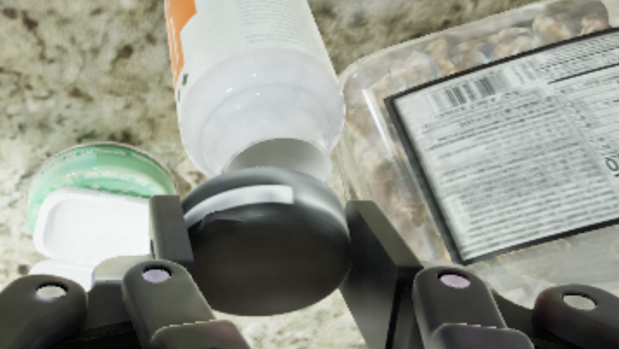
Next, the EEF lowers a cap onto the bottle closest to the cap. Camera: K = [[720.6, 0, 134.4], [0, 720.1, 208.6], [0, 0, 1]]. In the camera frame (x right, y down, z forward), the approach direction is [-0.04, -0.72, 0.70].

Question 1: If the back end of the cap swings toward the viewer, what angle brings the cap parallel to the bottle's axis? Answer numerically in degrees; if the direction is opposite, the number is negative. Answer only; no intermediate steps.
3
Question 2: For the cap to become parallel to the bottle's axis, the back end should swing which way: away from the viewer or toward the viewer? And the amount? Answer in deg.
3° toward
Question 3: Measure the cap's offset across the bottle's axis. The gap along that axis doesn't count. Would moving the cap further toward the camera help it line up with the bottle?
No
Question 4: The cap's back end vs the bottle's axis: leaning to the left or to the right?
left
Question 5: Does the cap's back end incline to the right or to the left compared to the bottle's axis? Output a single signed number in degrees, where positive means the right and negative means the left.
-5
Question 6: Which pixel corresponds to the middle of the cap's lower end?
(256, 223)
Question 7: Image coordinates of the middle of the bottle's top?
(275, 177)
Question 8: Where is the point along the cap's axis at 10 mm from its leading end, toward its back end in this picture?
(260, 257)
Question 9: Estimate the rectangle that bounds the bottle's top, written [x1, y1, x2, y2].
[219, 134, 331, 216]
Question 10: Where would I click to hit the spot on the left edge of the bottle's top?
(219, 190)
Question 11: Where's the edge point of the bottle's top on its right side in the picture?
(332, 164)
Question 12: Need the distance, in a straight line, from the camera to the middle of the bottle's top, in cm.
20.7 cm
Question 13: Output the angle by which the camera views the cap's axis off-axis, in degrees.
52
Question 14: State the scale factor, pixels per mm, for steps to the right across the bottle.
3.6
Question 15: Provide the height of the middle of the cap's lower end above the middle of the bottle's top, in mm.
31
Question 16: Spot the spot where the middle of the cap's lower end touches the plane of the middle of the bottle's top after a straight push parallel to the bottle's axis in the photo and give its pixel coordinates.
(238, 137)
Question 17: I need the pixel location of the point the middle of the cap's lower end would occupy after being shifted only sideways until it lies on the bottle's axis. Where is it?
(296, 262)
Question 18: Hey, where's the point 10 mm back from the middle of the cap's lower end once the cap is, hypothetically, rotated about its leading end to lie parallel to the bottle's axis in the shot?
(263, 255)
